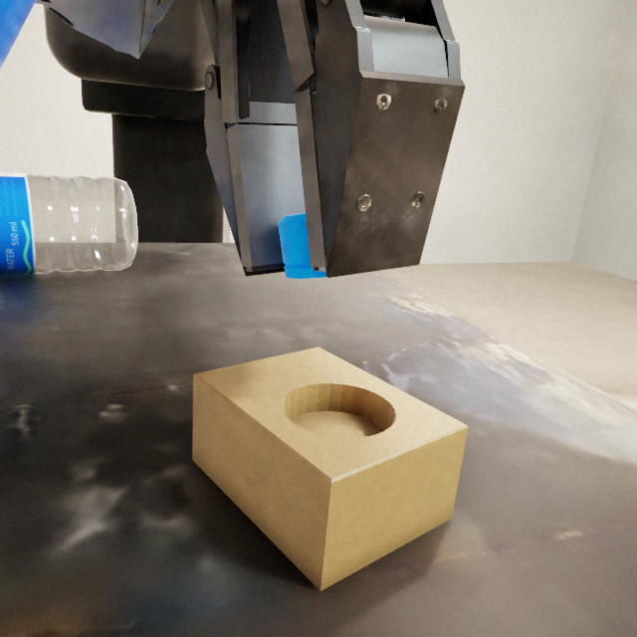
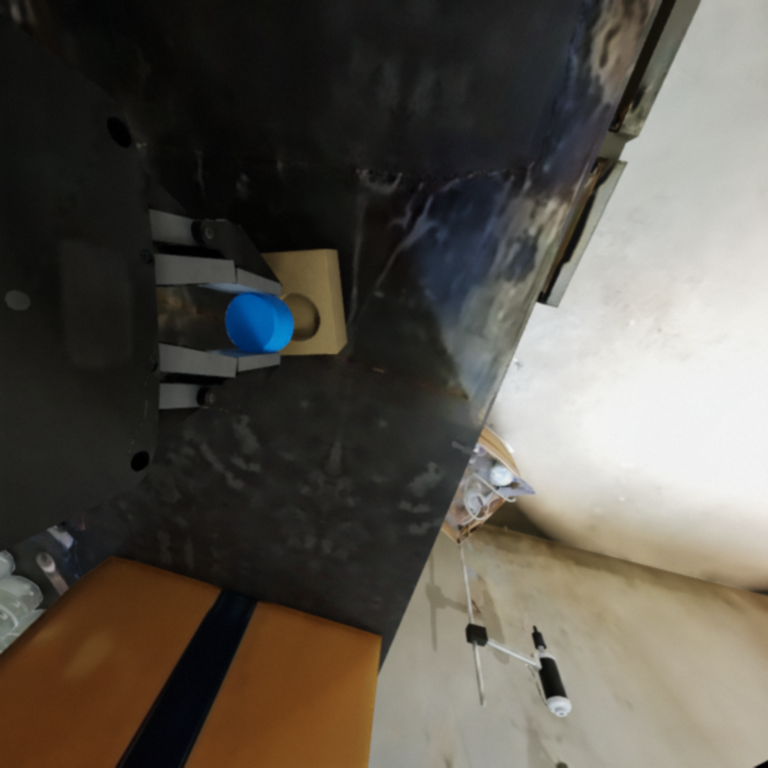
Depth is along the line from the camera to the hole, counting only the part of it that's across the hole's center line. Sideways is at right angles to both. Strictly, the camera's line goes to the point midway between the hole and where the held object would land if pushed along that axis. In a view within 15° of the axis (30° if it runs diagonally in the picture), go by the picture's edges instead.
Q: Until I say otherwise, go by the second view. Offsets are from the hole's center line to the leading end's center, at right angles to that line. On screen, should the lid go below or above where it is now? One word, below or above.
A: below
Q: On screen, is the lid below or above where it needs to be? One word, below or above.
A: above
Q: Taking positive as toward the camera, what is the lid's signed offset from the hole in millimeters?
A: +1.5 mm
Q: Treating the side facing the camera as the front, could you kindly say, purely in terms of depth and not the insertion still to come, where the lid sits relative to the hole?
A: In front of it
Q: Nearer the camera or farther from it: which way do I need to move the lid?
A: Farther from it.
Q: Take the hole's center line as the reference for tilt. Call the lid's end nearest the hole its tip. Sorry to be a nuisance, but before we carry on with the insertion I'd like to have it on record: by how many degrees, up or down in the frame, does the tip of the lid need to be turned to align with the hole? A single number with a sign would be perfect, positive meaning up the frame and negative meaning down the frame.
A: +14.5°
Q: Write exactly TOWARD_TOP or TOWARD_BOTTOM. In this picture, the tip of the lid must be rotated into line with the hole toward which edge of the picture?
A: TOWARD_TOP
